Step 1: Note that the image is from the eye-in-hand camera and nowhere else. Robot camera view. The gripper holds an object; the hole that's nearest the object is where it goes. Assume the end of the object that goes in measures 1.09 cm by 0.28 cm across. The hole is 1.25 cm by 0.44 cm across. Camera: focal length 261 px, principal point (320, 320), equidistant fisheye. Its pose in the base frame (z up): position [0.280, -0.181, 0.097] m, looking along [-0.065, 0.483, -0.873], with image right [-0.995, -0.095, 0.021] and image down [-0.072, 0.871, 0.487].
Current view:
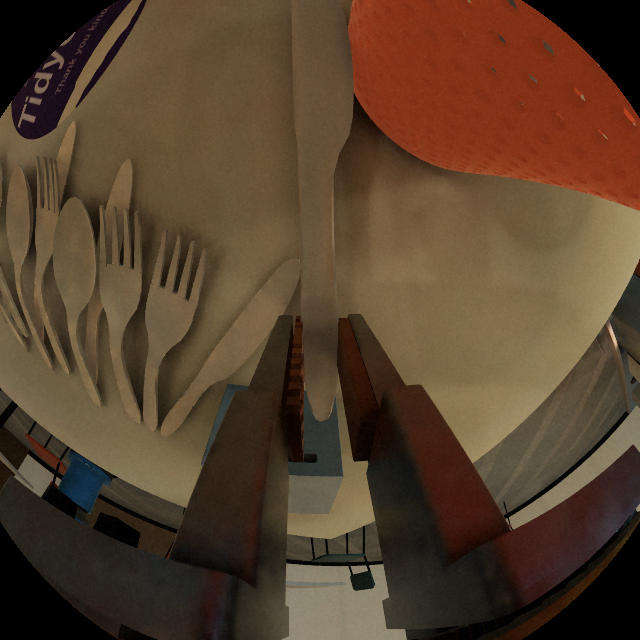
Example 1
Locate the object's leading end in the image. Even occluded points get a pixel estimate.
(322, 419)
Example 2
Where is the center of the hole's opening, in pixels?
(301, 457)
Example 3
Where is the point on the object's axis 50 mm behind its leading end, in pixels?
(318, 277)
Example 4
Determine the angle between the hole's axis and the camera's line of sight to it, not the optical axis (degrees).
31 deg
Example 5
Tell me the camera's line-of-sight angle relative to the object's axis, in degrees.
44 deg
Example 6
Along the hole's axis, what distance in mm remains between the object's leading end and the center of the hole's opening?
23.2 mm
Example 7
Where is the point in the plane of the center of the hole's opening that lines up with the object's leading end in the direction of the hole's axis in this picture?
(316, 453)
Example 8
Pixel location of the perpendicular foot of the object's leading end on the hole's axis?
(304, 424)
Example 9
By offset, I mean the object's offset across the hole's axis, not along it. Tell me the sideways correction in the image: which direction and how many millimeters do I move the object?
Left, 5.7 mm
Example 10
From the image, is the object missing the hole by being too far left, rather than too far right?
No
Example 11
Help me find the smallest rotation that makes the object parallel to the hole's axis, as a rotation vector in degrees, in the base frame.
[-5, 0, -7]
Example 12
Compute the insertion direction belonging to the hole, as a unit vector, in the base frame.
[0.00, 1.00, 0.00]
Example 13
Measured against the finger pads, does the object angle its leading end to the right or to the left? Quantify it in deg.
Right, 1 deg
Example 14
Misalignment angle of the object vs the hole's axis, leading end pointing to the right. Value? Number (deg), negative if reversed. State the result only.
7
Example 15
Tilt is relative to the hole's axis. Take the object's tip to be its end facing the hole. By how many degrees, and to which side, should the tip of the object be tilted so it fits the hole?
7° to the left
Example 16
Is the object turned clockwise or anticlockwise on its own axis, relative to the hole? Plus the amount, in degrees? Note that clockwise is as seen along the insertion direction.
Anticlockwise, 1 deg
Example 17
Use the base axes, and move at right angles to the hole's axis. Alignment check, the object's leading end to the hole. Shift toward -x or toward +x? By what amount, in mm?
+x, 6.0 mm
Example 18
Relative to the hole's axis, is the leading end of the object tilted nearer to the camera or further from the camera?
Nearer
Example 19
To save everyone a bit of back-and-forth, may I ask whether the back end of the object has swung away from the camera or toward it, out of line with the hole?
Away
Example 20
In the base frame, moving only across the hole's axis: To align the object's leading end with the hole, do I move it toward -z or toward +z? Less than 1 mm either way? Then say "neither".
+z
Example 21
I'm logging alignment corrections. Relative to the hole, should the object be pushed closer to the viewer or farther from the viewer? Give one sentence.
It should be pushed closer to the viewer.
